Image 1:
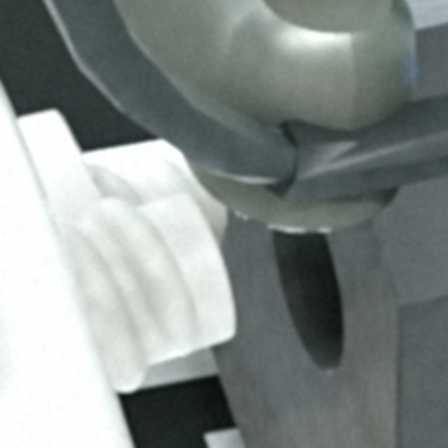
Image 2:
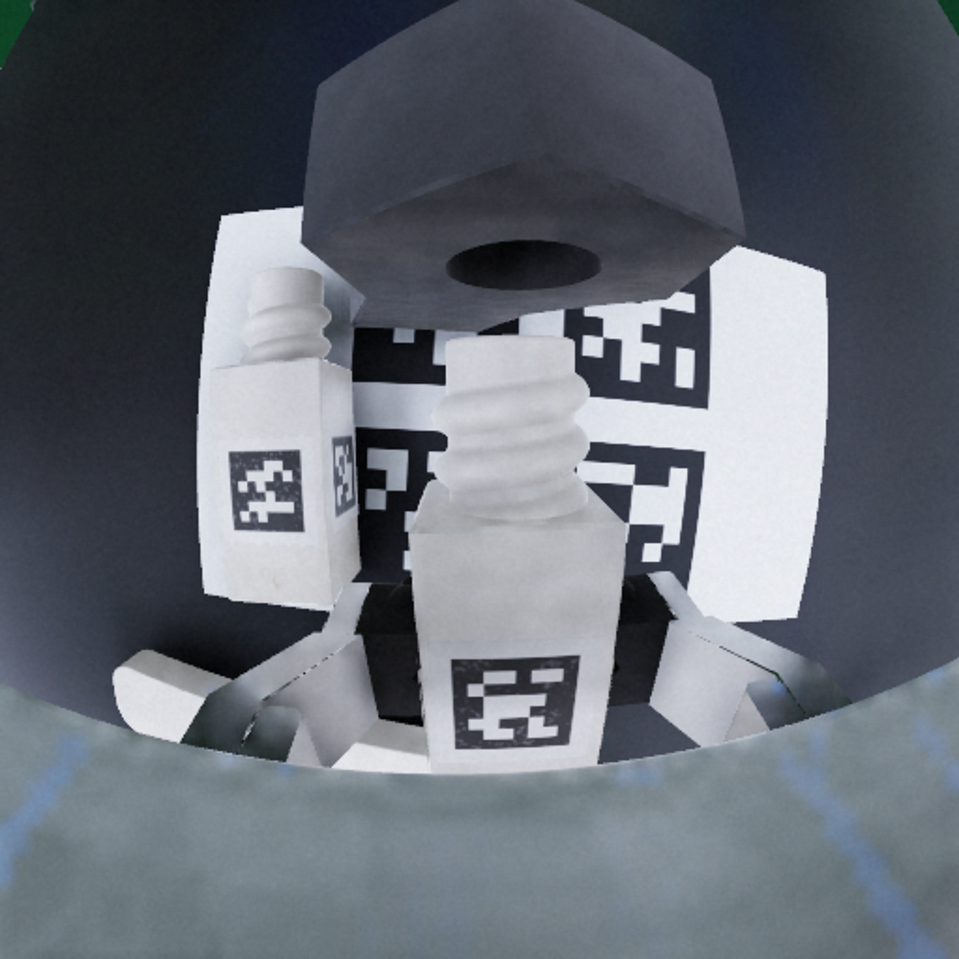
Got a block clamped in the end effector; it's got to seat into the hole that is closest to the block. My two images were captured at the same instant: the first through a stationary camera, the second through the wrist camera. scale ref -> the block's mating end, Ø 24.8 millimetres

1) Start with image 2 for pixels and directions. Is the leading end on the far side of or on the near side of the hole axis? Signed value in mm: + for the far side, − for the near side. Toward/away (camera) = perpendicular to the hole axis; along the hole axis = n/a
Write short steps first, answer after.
Image 2: leading end at [509, 339], hole at [523, 268]
Image 1: leading end at [208, 264], hole at [307, 276]
Let g be the gap along the axis, d the offset away from image 2's camera, and s the offset to the right in image 2
s ≈ -2.7 mm
In image 2 it looks 11.0 mm out along the axis: 0.95 g + 0.32 d + 0.01 s = 11.0
In image 1 it looks -4.5 mm across the axis (down is positive): 0.78 d + 0.63 s = -4.5
Solving: g = 12.8 mm, d = -3.6 mm
So: -3.6
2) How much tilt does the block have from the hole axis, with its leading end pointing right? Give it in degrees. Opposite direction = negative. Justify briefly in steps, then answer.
Leading end at [509, 339]
50 mm back along its center line: [511, 629]
If it were straight, that would be at [513, 643]
The difference has a component of 2.9 px left
At about 5.7 px/mm, that's 2.9 / 5.7 = 0.5 mm
Its rear end leans asin(0.5 / 50) = 1° that way, so its leading end points right
So: 1
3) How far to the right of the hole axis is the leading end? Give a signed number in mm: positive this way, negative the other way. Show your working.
Leading end at [509, 339], hole at [523, 268]
Gap along the axis ≈ 12.9 mm
Pushed straight in, it lands at [507, 262]
Its miss has a component of 16.4 px left
Scale that way ≈ 6.15 px/mm
Offset = 16.4 / 6.15 = 2.7 mm
So: -2.7
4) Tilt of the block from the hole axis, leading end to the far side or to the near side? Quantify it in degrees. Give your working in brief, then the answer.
Leading end at [509, 339]
50 mm back along its center line: [511, 629]
If it were straight, that would be at [513, 643]
The difference has a component of 12.9 px to the far side
At about 2.46 px/mm, that's 12.9 / 2.46 = 5.2 mm
Its rear end leans asin(5.2 / 50) = 6° that way, so its leading end points to the near side
So: near side, 6°
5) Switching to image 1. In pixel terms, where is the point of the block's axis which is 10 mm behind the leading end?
[137, 288]
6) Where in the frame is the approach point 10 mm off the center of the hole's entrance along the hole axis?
[237, 293]
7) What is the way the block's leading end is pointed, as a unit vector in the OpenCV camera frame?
[0.92, -0.30, 0.26]
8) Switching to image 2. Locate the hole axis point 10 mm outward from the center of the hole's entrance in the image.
[526, 326]
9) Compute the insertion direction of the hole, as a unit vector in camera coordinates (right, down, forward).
[-0.02, -0.99, -0.12]
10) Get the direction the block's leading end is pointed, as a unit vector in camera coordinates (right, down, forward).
[-0.02, -0.97, -0.22]
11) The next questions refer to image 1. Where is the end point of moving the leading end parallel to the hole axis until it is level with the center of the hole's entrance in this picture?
[300, 242]
